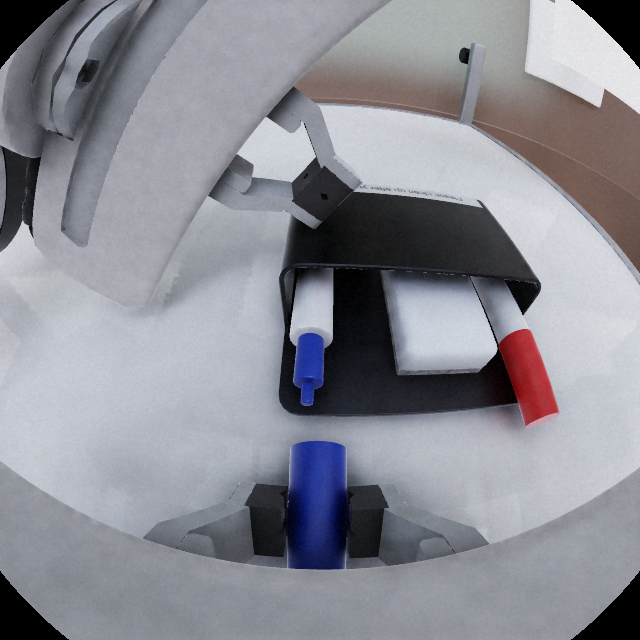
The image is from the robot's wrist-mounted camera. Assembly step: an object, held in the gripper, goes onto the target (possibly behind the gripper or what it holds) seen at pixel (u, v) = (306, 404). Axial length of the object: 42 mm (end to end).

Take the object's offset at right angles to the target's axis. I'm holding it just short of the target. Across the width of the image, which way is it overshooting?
To the right.

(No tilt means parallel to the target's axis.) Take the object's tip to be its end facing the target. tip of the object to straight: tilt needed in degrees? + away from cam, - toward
-7°

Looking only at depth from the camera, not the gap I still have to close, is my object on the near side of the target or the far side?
It's on the far side.

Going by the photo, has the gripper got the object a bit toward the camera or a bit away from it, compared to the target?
A bit away from the camera, 2 mm.

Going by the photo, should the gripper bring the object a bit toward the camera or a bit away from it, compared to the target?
A bit toward the camera, 2 mm.
